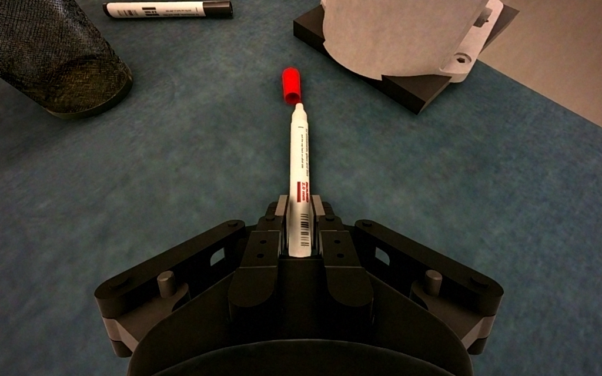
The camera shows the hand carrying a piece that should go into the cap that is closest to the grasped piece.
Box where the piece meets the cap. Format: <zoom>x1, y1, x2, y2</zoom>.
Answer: <zoom>260, 60, 360, 160</zoom>
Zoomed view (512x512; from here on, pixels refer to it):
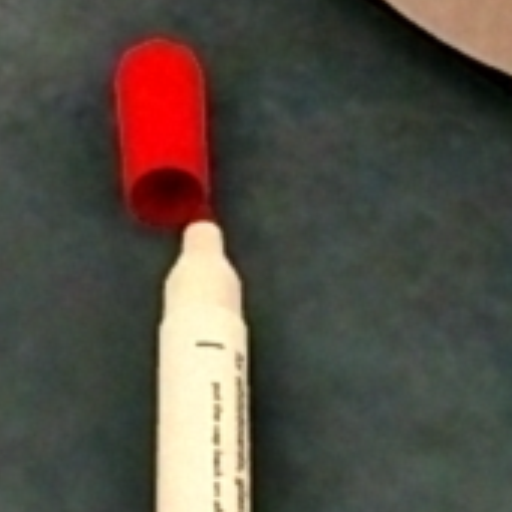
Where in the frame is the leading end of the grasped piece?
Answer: (202, 207)
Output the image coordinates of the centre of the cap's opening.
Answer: (167, 197)
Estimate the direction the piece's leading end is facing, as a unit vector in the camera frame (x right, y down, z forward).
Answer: [-0.01, -0.93, 0.36]
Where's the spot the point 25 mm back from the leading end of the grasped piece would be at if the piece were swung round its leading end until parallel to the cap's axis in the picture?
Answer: (212, 319)
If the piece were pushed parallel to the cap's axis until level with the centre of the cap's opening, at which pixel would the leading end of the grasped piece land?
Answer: (198, 161)
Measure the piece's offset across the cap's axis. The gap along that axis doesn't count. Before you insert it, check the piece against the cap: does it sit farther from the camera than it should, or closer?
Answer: Closer
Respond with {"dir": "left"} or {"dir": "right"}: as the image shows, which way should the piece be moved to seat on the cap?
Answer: {"dir": "left"}
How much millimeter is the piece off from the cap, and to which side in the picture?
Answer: 6.2 mm to the right
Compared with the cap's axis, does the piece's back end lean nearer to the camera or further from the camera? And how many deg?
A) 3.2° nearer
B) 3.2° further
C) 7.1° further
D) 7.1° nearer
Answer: B
